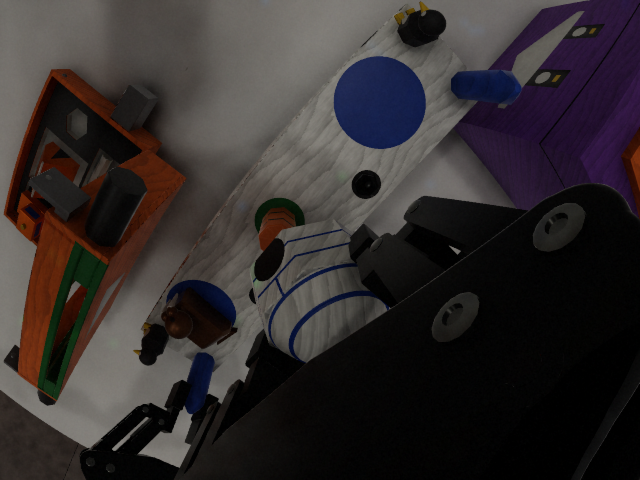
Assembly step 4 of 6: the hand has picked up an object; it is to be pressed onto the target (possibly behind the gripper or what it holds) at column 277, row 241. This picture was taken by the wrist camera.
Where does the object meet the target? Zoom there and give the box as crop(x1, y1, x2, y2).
crop(200, 160, 380, 340)
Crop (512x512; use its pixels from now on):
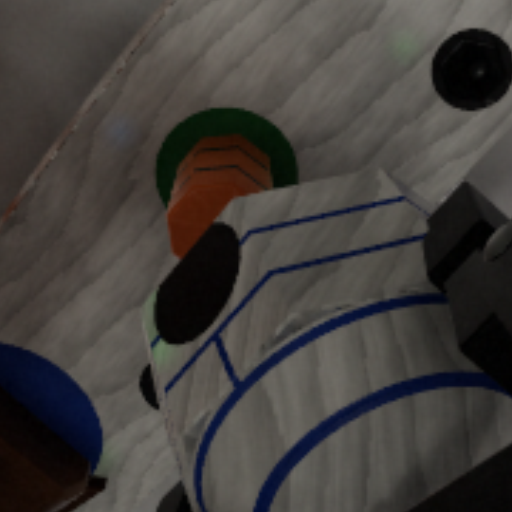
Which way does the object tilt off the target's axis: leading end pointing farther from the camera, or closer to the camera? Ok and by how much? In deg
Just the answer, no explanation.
9 degrees closer
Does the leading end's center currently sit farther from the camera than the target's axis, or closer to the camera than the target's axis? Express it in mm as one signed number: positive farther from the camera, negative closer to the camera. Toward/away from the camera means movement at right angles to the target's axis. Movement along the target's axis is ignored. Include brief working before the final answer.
Leading end at [312, 321], target at [219, 231]
Gap along the axis ≈ 31.4 mm
Pushed straight on, it lands at [305, 206]
Its miss has a component of 28.0 px closer to the camera
Scale that way ≈ 6.25 px/mm
Offset = 28.0 / 6.25 = 4.5 mm
Final answer: -4.5
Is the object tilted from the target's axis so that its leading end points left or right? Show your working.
Leading end at [312, 321]
20 mm back along its center line: [379, 446]
If it were straight, that would be at [320, 430]
The difference has a component of 62.4 px right
At about 10.29 px/mm, that's 62.4 / 10.29 = 6.1 mm
Its back end leans asin(6.1 / 20) = 18° that way, so its leading end points left
Final answer: left
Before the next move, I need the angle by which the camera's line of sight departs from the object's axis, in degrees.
45
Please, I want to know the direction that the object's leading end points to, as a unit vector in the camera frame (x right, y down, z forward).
[-0.35, -0.55, 0.76]
